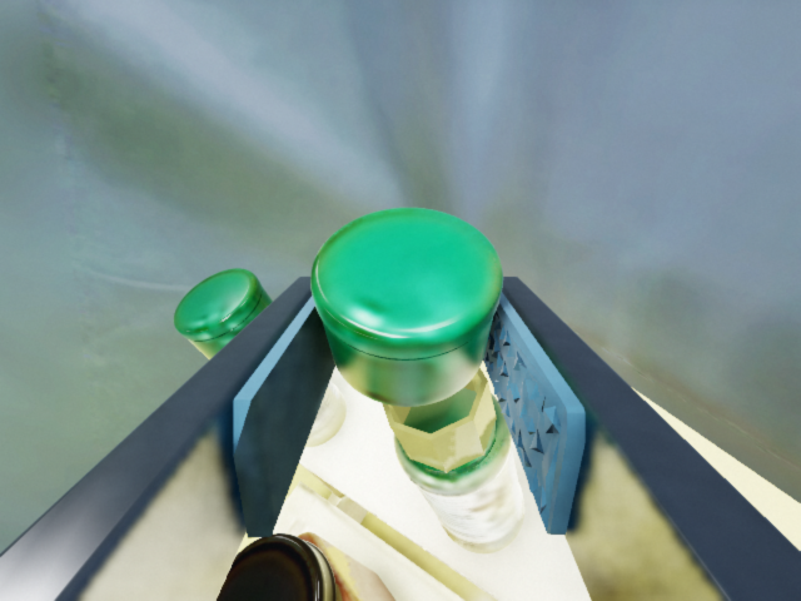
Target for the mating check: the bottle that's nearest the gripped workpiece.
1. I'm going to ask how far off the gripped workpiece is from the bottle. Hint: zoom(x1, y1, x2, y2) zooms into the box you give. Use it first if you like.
zoom(290, 210, 580, 500)
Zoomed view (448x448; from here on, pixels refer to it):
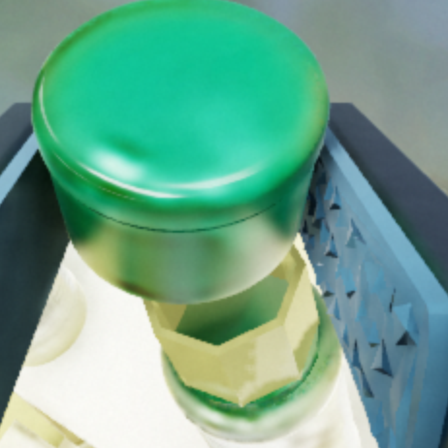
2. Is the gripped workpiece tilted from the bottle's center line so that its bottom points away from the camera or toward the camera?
away
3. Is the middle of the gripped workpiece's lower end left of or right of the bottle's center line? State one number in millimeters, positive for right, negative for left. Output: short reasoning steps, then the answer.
Bottom at (182, 195), bottle at (217, 272)
Gap along the axis ≈ 20.3 mm
Pushed straight on, it lands at (214, 270)
Its miss has a component of 2.2 px left
Scale that way ≈ 5.99 px/mm
Offset = 2.2 / 5.99 = 0.4 mm
=> -0.4
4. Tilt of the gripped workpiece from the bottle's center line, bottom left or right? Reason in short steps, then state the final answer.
Bottom at (182, 195)
20 mm back along its center line: (179, 98)
If it were straight, that would be at (139, 95)
The difference has a component of 35.1 px right
At about 8.21 px/mm, that's 35.1 / 8.21 = 4.3 mm
Its back end leans asin(4.3 / 20) = 12° that way, so its bottom points left
=> left
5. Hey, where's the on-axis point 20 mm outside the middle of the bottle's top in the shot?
(186, 198)
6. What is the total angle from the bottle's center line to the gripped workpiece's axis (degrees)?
15°
